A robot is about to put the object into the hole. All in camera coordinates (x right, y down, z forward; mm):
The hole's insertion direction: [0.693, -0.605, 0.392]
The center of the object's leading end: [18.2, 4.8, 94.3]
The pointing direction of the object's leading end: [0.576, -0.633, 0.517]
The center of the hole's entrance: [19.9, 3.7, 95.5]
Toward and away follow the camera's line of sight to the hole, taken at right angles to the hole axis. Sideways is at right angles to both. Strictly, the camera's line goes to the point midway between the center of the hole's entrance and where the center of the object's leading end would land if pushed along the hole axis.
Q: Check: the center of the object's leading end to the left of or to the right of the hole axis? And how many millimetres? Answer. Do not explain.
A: 0 mm

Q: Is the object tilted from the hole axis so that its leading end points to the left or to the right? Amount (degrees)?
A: 7° left

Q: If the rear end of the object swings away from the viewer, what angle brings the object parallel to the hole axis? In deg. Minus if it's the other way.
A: 7
